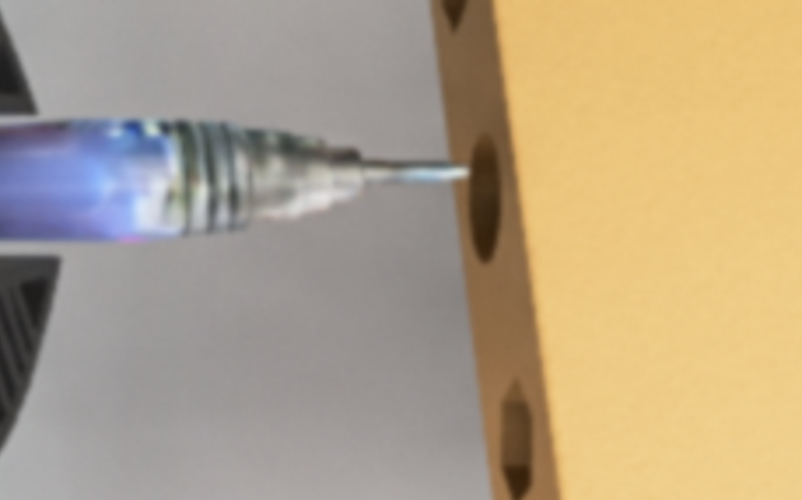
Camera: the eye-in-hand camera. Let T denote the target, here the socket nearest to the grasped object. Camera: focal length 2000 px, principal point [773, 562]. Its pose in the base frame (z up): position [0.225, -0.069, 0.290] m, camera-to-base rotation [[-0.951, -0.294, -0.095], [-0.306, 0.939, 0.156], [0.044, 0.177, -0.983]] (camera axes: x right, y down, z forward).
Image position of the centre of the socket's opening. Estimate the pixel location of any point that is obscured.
[484, 198]
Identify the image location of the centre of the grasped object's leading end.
[469, 171]
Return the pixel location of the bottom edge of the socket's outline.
[484, 264]
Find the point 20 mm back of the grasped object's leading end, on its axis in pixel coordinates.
[264, 176]
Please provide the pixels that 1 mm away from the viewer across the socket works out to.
2.4
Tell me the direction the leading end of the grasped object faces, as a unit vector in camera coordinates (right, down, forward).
[0.91, -0.11, 0.41]
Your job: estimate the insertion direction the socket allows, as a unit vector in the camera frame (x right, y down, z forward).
[0.92, -0.04, 0.38]
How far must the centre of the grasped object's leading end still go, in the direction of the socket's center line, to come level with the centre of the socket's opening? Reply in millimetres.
3.4 mm
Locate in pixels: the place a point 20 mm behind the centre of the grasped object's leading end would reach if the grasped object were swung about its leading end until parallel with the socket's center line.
[262, 164]
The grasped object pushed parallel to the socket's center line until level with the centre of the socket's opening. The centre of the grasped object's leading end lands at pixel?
[502, 172]
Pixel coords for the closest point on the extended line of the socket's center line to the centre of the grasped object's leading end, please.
[451, 197]
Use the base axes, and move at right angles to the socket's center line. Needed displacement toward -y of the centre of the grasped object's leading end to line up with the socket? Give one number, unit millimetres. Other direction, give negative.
-3.2
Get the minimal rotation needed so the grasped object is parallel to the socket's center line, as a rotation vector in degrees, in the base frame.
[0, 3, -3]
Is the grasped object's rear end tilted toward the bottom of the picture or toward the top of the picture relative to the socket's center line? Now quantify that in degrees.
3.1° down
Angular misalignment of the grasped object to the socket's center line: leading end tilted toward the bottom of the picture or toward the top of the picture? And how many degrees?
3.1° up
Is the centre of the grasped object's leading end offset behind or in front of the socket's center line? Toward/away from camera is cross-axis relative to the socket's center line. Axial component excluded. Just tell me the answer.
in front
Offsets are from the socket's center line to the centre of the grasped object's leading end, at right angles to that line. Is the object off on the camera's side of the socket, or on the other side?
the camera's side
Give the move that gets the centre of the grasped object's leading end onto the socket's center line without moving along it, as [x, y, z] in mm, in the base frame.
[1.6, 3.2, -6.8]
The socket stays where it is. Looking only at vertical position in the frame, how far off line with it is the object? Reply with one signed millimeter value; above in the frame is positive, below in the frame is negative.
+2.7 mm
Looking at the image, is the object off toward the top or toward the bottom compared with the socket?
It's off toward the top of the image.
